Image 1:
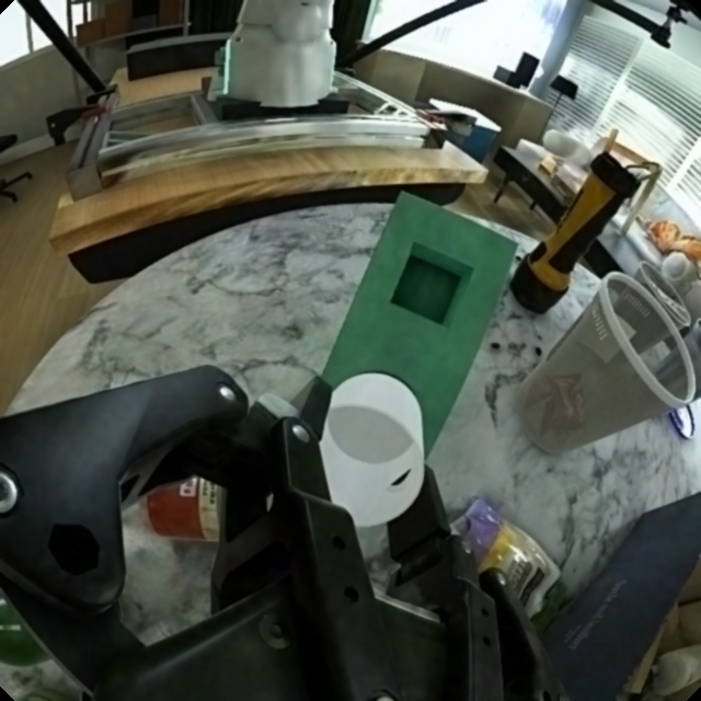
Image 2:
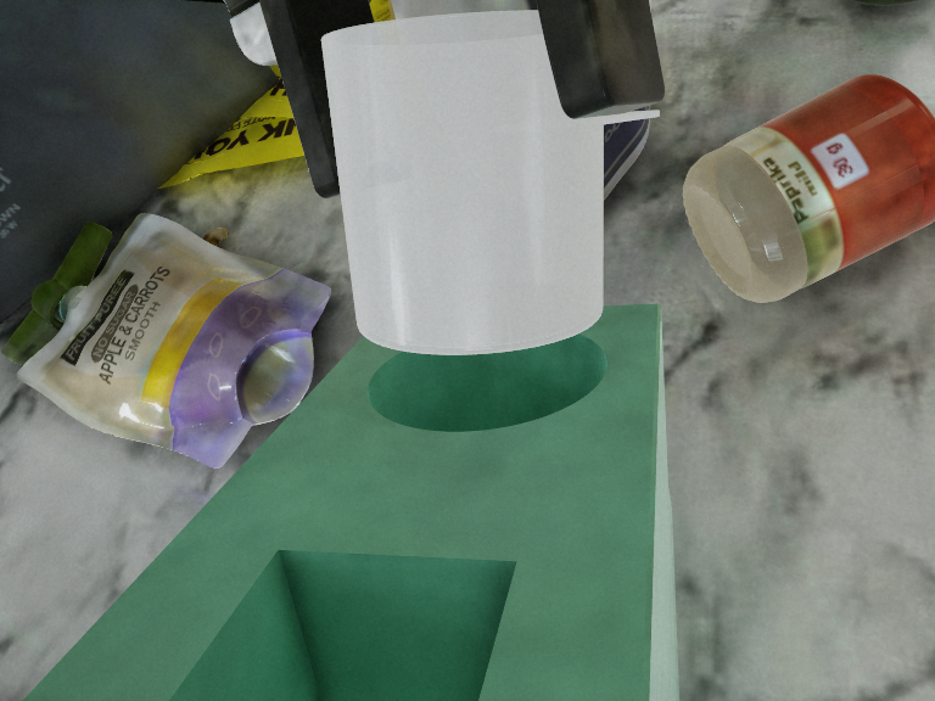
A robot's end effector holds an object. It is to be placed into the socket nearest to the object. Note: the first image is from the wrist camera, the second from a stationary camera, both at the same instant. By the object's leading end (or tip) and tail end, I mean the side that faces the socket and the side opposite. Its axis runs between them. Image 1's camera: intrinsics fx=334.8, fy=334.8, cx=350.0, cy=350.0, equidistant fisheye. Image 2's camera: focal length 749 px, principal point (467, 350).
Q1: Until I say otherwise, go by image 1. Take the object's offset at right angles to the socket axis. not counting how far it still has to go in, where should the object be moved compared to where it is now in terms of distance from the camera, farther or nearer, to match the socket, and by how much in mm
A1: farther, 2 mm

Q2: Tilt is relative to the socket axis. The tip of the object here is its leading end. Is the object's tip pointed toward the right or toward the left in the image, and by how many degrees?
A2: Toward the right, 4°

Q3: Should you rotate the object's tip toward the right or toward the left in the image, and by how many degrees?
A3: Toward the left, 4°

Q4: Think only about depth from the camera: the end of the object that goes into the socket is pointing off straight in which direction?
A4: Toward the camera
